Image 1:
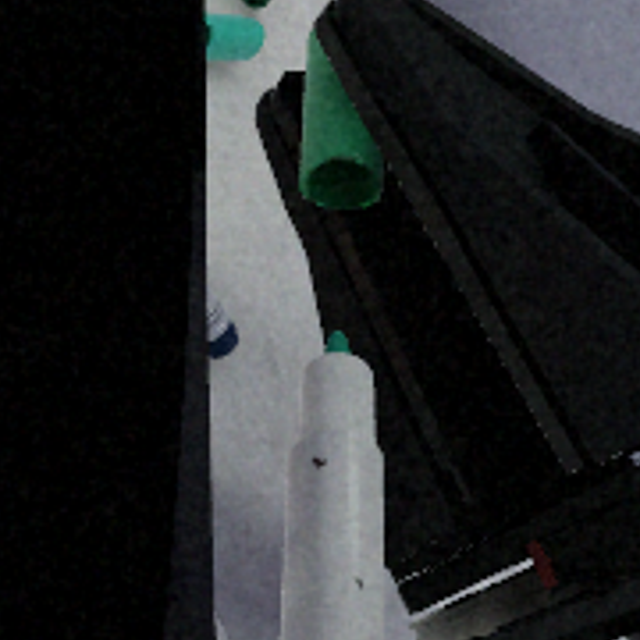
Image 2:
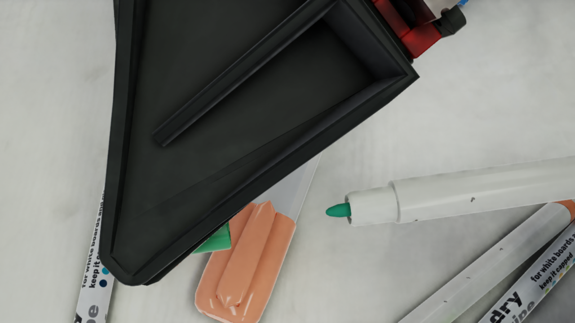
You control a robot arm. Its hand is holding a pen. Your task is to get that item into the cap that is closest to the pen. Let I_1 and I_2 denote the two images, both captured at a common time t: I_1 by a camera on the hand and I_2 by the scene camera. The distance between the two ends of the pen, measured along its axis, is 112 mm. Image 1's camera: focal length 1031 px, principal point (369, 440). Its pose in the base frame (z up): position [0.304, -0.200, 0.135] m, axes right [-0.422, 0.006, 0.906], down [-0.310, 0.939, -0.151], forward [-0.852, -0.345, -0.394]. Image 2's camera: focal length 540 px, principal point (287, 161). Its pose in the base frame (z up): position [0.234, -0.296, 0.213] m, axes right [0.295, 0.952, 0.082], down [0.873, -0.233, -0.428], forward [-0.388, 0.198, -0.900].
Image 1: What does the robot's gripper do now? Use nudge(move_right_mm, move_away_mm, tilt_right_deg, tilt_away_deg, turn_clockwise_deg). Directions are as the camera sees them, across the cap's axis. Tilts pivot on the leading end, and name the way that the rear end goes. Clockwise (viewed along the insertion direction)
nudge(0.0, -0.2, -1, 1, 0)
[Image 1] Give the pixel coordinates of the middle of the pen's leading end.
(337, 332)
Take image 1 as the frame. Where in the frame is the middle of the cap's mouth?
(341, 184)
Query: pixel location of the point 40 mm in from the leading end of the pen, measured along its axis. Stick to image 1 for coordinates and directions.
(334, 619)
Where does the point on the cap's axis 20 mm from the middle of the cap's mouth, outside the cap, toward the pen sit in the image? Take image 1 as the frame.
(339, 296)
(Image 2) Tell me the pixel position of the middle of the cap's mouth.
(228, 226)
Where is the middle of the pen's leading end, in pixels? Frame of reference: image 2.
(325, 212)
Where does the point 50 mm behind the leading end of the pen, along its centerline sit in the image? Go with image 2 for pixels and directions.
(506, 187)
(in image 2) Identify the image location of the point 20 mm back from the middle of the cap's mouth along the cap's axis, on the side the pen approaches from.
(304, 216)
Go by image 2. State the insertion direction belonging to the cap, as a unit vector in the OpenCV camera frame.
[-0.99, 0.13, -0.09]
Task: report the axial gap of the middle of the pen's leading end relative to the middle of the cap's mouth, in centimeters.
2.6 cm
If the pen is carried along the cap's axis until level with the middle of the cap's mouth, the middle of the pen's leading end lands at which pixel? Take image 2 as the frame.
(228, 226)
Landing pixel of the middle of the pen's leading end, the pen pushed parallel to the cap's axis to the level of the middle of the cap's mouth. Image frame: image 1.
(341, 185)
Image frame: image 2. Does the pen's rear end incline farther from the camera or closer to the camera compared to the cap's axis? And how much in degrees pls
Closer, 1.0°
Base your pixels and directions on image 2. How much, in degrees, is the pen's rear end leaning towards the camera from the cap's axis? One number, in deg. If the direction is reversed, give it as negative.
1.0
